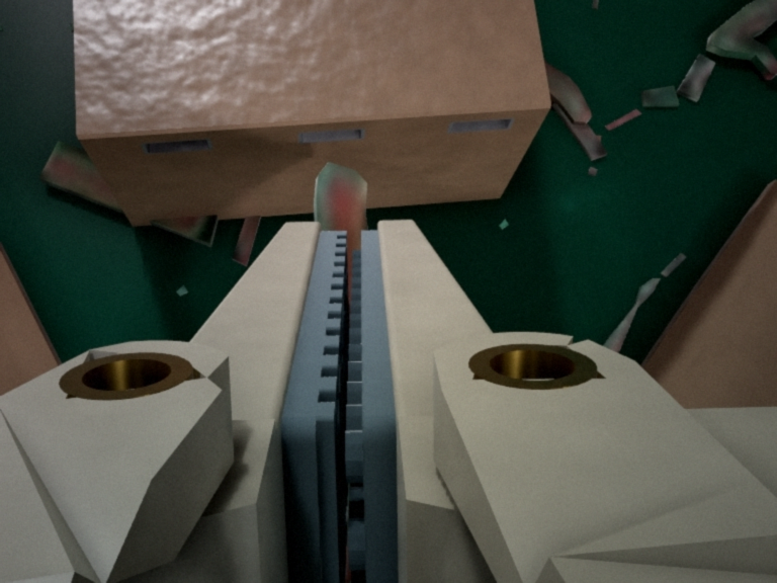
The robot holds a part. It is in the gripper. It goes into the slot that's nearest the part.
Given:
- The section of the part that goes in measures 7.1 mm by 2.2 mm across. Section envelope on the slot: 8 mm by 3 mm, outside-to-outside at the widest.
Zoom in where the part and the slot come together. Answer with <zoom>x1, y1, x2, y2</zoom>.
<zoom>230, 70, 410, 250</zoom>
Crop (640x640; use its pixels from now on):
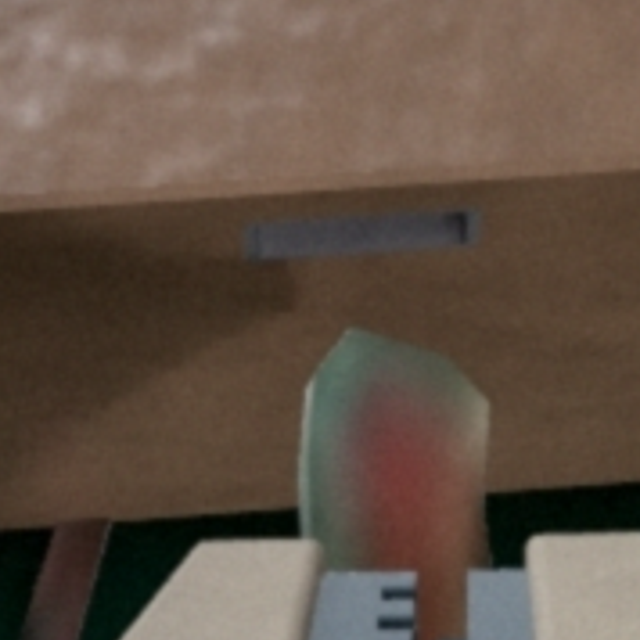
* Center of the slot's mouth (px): (362, 235)
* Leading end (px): (380, 336)
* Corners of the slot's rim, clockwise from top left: (255, 224), (469, 210), (465, 244), (257, 259)
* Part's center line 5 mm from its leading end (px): (391, 466)
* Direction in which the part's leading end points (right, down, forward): [-0.09, -0.97, 0.23]
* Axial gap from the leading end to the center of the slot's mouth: 0.005 m
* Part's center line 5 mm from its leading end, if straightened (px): (394, 465)
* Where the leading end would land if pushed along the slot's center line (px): (367, 203)
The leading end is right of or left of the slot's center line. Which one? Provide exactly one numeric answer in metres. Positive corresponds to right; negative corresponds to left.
0.000
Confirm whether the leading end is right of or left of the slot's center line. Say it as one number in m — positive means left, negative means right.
0.000
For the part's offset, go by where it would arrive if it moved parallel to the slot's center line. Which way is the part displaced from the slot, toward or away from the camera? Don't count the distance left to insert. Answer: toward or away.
toward
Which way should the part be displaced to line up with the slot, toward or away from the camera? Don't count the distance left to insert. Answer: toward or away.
away
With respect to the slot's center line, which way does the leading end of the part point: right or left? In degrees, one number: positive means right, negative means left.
1
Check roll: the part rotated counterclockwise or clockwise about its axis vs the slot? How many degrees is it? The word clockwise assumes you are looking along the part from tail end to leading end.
9 degrees clockwise
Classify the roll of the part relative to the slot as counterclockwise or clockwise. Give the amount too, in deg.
9 degrees clockwise
